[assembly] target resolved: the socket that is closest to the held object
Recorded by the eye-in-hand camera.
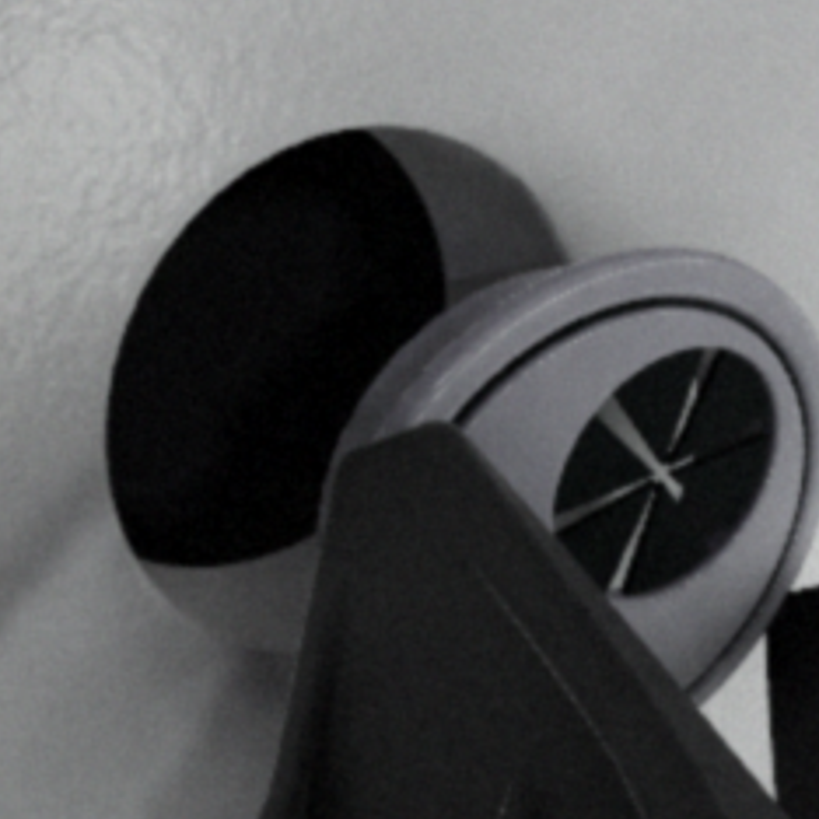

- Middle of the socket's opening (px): (375, 407)
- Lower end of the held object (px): (526, 484)
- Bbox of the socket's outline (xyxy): [109, 127, 579, 656]
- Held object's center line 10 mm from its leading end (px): (583, 530)
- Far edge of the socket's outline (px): (544, 495)
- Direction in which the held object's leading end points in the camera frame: [-0.61, -0.46, 0.65]
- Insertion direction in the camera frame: [-0.69, -0.34, 0.64]
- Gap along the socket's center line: 5.4 mm
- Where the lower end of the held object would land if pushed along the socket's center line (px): (494, 467)
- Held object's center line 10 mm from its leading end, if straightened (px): (591, 518)

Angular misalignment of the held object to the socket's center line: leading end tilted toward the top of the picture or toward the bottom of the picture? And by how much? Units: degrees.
8° up

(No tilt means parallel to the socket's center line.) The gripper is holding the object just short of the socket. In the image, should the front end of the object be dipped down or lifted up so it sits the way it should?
down

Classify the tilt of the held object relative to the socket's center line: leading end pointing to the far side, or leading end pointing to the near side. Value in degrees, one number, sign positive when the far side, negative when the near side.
1

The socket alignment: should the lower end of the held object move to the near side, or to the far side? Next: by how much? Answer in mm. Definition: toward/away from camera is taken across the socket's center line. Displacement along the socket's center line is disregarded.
17.6 mm to the near side

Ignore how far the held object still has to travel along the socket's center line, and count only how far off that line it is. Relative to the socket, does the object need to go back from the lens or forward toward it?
Forward toward the lens, 17.6 mm.
